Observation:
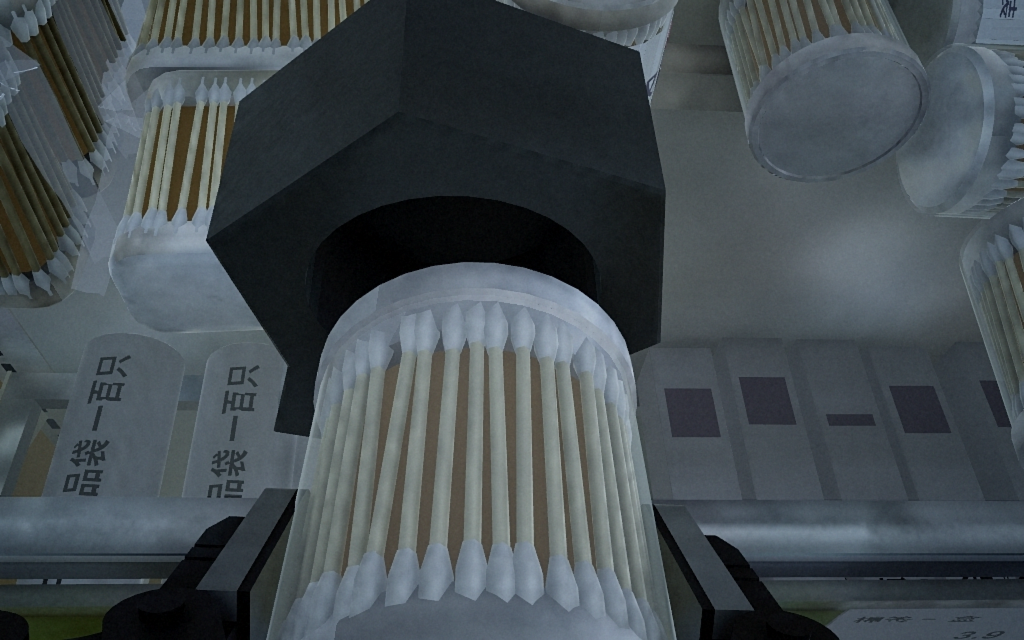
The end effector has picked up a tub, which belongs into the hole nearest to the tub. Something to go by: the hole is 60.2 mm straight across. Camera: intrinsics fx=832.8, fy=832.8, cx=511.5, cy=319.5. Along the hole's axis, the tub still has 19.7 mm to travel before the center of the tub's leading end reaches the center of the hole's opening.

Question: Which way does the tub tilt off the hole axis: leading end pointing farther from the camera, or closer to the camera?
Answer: farther

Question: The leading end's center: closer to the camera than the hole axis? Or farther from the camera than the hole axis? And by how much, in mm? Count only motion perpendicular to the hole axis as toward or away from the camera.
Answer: farther, 1 mm

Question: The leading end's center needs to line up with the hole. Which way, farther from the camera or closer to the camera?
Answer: closer

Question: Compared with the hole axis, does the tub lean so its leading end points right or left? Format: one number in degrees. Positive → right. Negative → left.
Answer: 1

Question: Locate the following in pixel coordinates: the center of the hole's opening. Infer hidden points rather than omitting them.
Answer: (454, 298)

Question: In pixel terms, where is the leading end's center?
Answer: (476, 383)

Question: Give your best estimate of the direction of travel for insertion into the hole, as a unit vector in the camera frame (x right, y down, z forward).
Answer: [-0.03, -0.81, 0.58]

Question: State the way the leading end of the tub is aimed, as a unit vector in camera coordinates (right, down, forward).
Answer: [-0.02, -0.65, 0.76]

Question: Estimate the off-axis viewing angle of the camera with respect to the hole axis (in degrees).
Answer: 53°

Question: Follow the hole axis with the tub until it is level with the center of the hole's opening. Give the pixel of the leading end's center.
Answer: (476, 301)
